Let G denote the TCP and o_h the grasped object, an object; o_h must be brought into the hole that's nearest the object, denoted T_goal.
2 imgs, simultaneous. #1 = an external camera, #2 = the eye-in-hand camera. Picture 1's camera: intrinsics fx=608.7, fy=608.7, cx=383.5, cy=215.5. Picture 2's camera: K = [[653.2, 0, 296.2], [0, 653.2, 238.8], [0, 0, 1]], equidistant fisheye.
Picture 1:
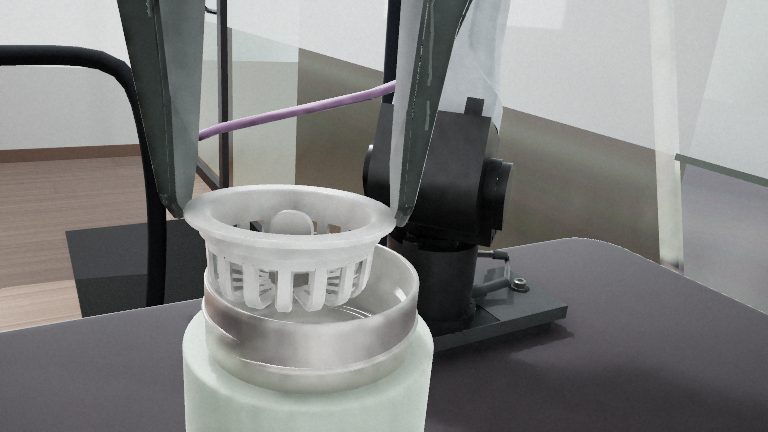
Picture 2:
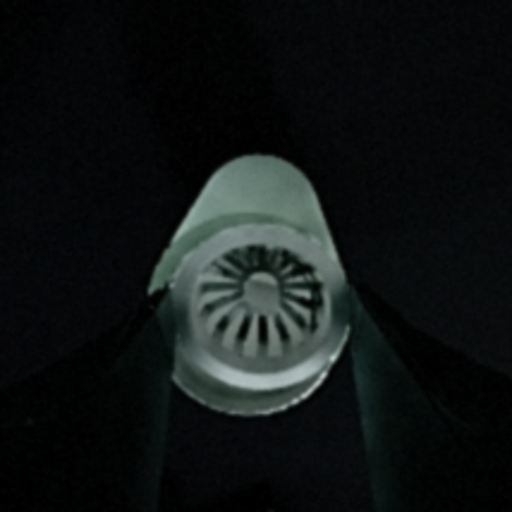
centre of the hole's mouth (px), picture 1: (314, 271)
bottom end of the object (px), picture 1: (289, 286)
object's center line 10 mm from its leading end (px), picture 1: (291, 241)
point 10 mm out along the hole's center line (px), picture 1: (315, 232)
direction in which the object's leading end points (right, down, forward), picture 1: [-0.08, 0.96, 0.27]
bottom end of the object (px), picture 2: (261, 284)
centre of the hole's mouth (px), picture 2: (246, 334)
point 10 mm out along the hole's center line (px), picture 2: (244, 349)
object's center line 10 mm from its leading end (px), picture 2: (260, 300)
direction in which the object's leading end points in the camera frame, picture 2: [-0.03, -0.31, 0.95]
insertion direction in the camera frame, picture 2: [-0.03, -0.24, 0.97]
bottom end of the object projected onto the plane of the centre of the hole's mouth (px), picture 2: (262, 280)
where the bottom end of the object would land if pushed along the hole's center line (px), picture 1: (289, 301)
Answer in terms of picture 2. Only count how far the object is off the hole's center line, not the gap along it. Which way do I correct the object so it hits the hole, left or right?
left
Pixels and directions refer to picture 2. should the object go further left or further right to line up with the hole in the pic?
further left
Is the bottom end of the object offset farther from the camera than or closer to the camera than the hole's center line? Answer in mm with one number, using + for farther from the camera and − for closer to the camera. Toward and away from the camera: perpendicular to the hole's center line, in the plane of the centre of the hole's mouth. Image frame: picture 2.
-16
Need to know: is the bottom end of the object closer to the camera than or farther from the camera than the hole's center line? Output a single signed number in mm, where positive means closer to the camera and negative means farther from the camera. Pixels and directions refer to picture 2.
16
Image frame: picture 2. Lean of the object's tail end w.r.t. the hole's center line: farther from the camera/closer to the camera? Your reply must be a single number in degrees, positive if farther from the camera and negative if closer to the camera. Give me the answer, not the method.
4
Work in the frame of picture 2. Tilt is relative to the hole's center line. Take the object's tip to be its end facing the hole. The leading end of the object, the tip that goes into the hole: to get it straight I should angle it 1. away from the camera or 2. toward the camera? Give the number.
1
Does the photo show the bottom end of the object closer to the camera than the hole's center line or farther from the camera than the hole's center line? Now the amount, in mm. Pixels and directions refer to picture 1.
15 mm closer
